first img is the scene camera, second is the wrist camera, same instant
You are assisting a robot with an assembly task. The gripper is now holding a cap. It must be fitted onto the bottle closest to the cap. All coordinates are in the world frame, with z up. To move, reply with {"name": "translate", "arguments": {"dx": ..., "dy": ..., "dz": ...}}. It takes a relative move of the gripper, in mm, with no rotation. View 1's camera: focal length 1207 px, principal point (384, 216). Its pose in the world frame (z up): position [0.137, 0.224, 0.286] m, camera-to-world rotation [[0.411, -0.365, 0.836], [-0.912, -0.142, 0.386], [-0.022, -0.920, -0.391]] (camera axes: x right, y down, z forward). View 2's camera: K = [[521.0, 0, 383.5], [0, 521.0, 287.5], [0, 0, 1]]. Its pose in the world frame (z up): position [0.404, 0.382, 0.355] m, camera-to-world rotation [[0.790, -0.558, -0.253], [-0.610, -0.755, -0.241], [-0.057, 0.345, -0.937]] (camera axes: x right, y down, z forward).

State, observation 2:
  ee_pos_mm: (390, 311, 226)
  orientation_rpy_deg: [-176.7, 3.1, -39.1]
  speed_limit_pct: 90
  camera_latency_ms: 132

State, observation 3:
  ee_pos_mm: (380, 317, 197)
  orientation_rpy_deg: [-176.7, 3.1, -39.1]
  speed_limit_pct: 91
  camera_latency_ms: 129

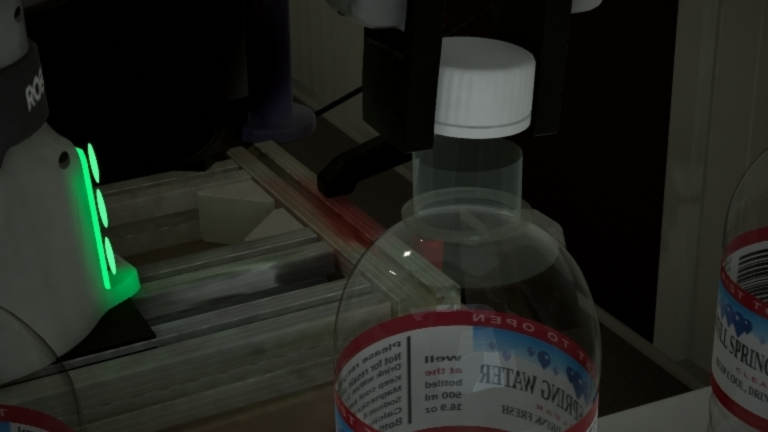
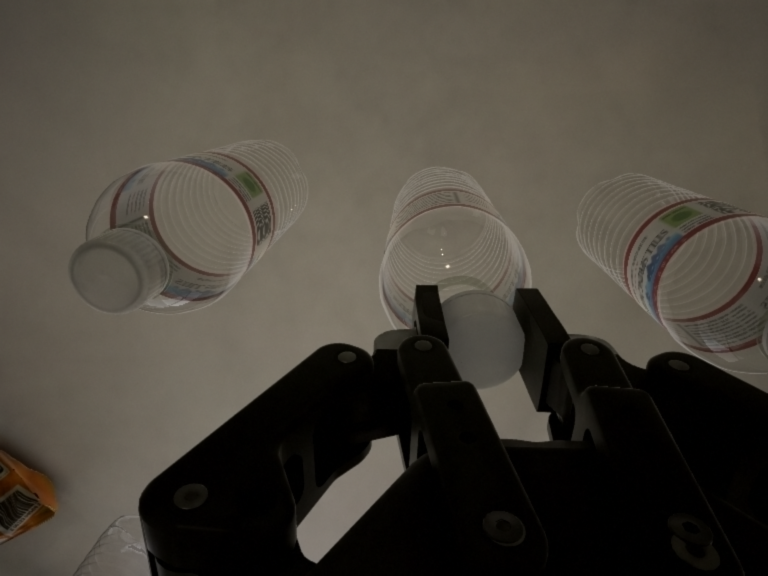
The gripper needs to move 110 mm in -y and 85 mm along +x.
{"name": "translate", "arguments": {"dx": 85, "dy": -110, "dz": 0}}
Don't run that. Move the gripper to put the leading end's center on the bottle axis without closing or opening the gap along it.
{"name": "translate", "arguments": {"dx": -4, "dy": -2, "dz": 0}}
